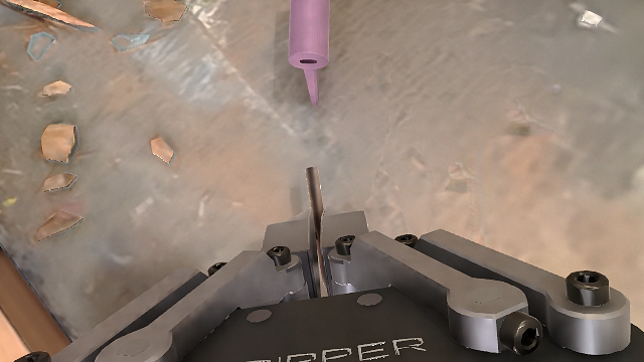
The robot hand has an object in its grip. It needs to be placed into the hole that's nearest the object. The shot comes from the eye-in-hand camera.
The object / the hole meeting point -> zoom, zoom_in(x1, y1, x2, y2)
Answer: zoom_in(160, 30, 430, 300)
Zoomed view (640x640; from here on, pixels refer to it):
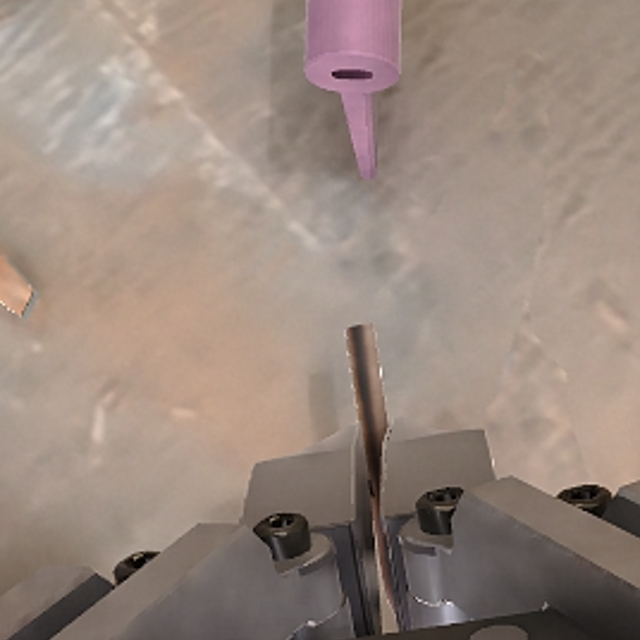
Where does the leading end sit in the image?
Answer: (359, 325)
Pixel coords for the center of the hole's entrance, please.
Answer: (352, 74)
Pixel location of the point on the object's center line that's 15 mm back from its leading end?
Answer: (374, 421)
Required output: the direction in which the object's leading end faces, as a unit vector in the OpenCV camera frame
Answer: [-0.16, -0.97, 0.20]
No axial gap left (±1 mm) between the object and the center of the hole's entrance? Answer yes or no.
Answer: No
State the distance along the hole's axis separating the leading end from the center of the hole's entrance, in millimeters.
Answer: 37.0
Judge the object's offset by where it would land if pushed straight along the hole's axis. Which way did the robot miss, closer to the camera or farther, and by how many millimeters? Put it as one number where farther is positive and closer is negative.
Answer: +7.8 mm
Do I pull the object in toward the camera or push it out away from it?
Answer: Pull it in toward the camera, 7.8 mm.
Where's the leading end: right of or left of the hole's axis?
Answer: Right
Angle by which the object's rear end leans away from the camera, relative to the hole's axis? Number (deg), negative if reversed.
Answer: -1.9
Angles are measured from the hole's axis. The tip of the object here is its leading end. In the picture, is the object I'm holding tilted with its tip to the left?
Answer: Yes
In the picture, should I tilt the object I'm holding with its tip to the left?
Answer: No
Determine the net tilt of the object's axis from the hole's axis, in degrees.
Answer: 10.2
